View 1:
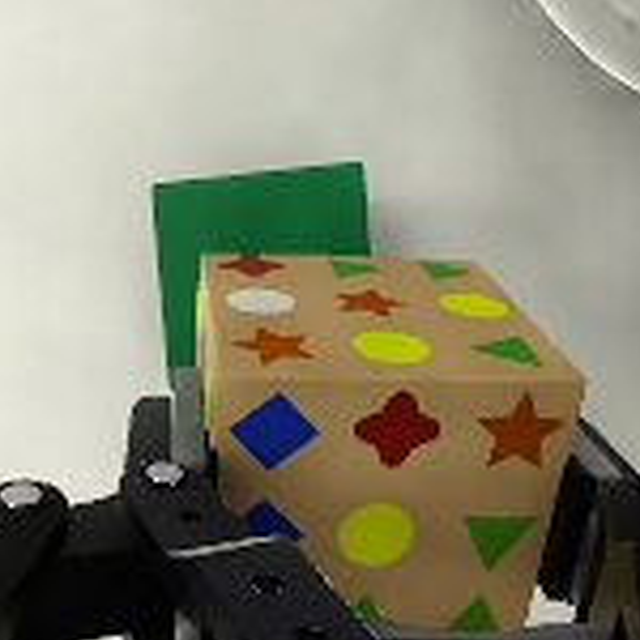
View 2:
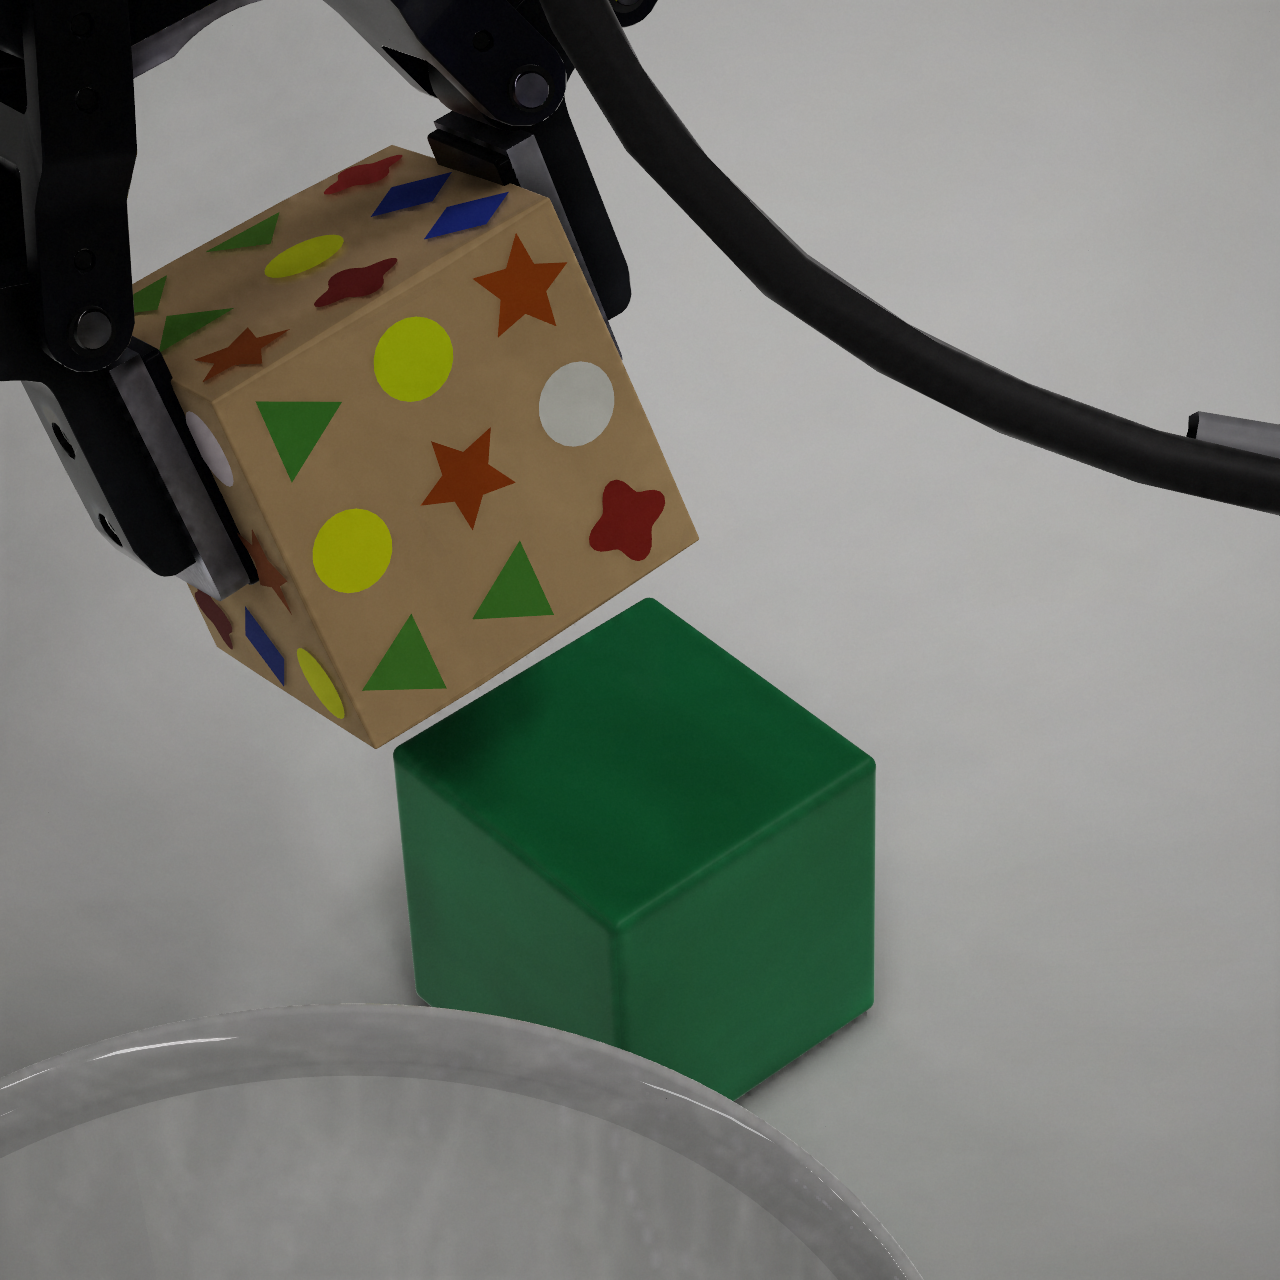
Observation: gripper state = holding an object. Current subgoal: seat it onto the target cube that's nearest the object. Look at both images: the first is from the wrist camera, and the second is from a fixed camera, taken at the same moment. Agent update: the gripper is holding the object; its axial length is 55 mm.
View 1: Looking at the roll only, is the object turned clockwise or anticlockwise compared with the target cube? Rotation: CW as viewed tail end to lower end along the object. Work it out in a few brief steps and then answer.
Across its lower end, its midline runs from [196, 373] to [453, 380]
Matched to the target cube, that would run from [196, 391] to [455, 363]
So it's rolled about 9° clockwise
Answer: clockwise

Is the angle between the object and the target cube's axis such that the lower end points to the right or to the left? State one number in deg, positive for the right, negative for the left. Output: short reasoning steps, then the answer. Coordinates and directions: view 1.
Lower end at [325, 377]
50 mm back along its center line: [372, 515]
If it were straight, that would be at [333, 395]
The difference has a component of 42.2 px to the right
At about 6.55 px/mm, that's 42.2 / 6.55 = 6.4 mm
Its tail end leans asin(6.4 / 50) = 7° that way, so its lower end points to the left
Answer: -7

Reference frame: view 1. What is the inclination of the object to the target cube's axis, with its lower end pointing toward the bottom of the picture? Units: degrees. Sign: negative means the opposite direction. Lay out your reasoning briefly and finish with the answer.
Lower end at [325, 377]
50 mm back along its center line: [372, 515]
If it were straight, that would be at [333, 395]
The difference has a component of 123.1 px toward the bottom of the picture
At about 6.41 px/mm, that's 123.1 / 6.41 = 19.2 mm
Its tail end leans asin(19.2 / 50) = 23° that way, so its lower end points toward the top of the picture
Answer: -23

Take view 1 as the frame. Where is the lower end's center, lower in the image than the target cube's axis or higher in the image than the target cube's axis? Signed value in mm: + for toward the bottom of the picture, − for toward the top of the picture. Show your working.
Lower end at [325, 377], target cube at [264, 279]
Gap along the axis ≈ 19.7 mm
Pushed straight on, it lands at [323, 372]
Its miss has a component of 93.1 px toward the bottom of the picture
Scale that way ≈ 4.4 px/mm
Offset = 93.1 / 4.4 = 21.2 mm
Answer: 21.2

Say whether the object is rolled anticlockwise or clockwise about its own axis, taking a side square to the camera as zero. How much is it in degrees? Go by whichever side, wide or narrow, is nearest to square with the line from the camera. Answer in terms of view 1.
clockwise, 23°

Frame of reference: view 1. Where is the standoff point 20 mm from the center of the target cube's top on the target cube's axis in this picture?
[260, 274]

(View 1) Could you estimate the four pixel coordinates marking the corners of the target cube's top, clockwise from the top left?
[148, 182], [365, 158], [381, 377], [168, 394]

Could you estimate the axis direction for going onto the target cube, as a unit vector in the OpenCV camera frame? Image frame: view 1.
[0.12, -0.08, 0.99]

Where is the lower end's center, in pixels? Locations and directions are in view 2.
[458, 606]

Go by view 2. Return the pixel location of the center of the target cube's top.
[632, 752]

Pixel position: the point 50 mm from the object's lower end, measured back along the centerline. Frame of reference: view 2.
[316, 293]

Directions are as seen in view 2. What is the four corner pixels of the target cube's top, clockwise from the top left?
[385, 747], [649, 588], [882, 757], [614, 930]

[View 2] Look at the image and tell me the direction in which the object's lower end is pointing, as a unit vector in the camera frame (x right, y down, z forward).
[0.36, 0.83, 0.43]

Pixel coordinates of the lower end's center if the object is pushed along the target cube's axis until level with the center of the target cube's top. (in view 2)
[467, 711]
